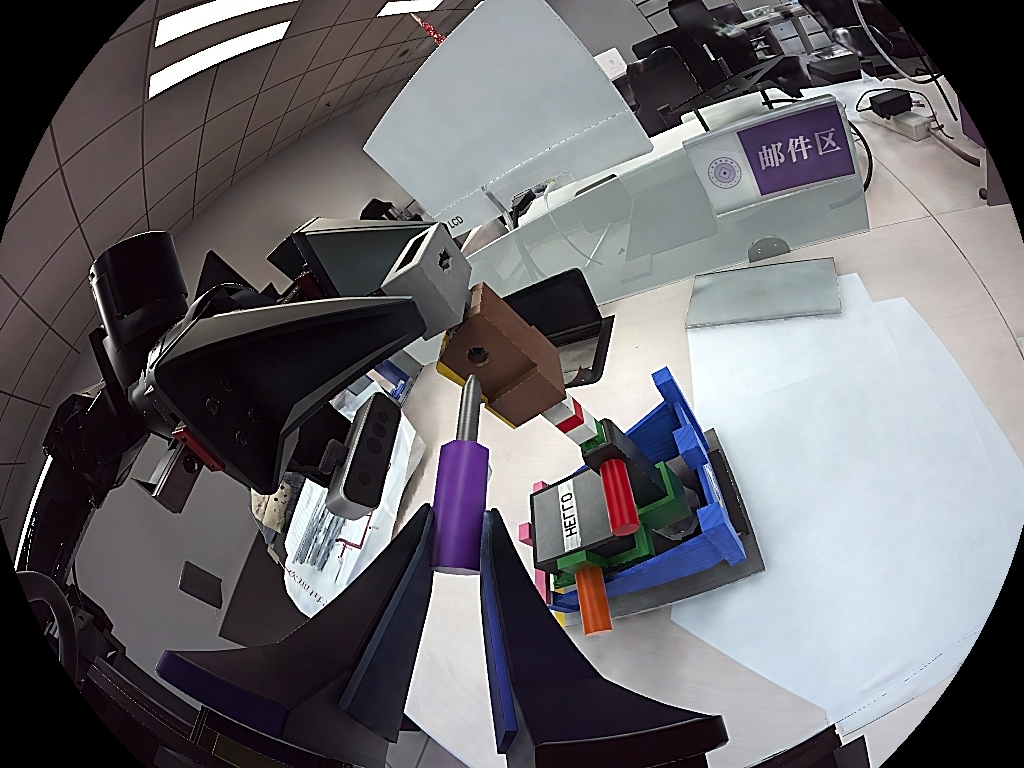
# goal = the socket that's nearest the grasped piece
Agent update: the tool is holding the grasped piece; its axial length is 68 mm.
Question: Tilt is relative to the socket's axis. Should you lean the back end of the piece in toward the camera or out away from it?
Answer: toward

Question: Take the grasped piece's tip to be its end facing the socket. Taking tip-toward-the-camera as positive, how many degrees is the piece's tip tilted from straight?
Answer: 10 degrees
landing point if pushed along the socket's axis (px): (474, 365)
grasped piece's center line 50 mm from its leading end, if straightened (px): (463, 499)
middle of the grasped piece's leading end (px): (473, 377)
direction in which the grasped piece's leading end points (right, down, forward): [0.02, -0.79, 0.61]
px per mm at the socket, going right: 2.7
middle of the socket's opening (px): (477, 356)

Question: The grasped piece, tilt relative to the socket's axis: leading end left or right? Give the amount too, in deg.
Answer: right, 1 degree

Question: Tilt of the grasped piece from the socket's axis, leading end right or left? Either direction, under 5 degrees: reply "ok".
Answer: ok
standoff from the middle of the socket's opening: 0.007 m

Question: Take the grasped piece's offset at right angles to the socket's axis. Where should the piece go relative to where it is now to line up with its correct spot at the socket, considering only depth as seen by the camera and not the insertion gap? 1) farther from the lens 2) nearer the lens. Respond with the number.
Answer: 2

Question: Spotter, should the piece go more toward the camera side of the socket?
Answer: Yes
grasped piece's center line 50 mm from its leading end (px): (459, 511)
